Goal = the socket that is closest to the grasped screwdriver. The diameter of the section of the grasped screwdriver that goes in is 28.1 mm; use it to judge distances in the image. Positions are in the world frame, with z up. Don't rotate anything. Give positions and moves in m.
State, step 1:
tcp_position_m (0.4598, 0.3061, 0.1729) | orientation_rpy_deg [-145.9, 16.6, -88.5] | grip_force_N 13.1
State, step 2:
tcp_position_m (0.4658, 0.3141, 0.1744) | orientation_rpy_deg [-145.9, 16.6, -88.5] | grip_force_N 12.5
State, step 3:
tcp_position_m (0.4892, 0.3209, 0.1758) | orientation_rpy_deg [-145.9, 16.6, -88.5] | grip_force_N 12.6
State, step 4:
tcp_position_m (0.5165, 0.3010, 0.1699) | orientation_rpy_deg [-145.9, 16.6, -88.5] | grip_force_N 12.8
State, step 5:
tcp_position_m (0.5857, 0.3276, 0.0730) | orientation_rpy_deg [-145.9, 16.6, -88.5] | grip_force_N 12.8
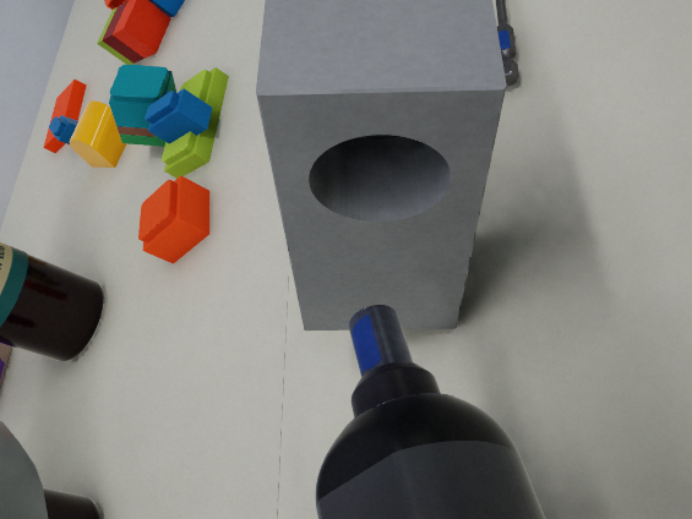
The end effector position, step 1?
(0.4598, 0.3061, 0.1729)
